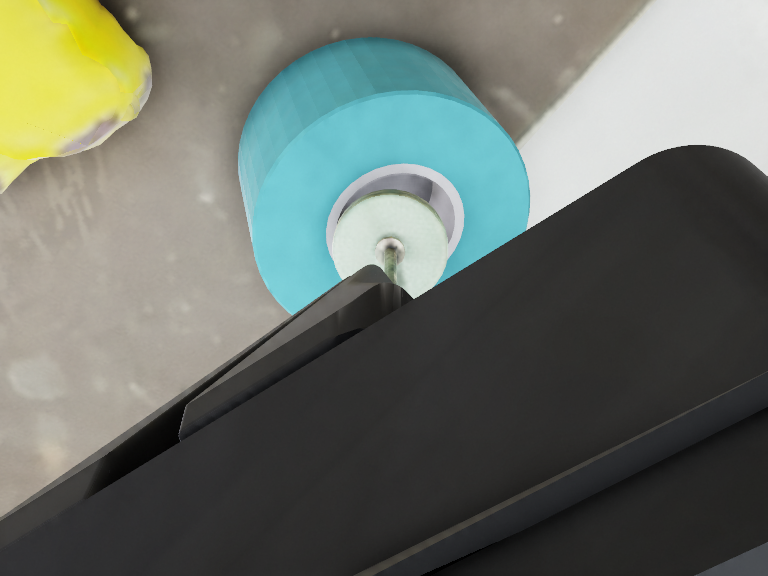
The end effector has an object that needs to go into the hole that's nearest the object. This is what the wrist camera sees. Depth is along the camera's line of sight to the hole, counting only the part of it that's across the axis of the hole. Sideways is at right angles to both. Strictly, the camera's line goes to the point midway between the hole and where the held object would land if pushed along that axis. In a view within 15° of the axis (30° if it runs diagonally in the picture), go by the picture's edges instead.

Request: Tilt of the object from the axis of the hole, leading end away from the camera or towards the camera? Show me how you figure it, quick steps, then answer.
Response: Leading end at (390, 244)
10 mm back along its center line: (389, 258)
If it were straight, that would be at (402, 270)
The difference has a component of 14.4 px towards the camera
At about 4.26 px/mm, that's 14.4 / 4.26 = 3.4 mm
Its back end leans asin(3.4 / 10) = 20° that way, so its leading end points away from the camera
Answer: away
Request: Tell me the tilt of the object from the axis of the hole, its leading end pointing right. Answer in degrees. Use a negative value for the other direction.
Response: +8
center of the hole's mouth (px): (396, 228)
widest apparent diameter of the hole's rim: 123 px
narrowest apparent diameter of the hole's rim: 102 px
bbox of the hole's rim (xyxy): [335, 173, 454, 279]
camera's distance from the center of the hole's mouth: 17.4 cm
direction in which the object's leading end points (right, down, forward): [0.04, -0.33, 0.94]
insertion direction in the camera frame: [-0.23, -0.55, 0.80]
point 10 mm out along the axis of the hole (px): (408, 253)
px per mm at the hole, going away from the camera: 4.1
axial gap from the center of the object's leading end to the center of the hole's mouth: 4.5 mm
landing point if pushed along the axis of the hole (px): (385, 232)
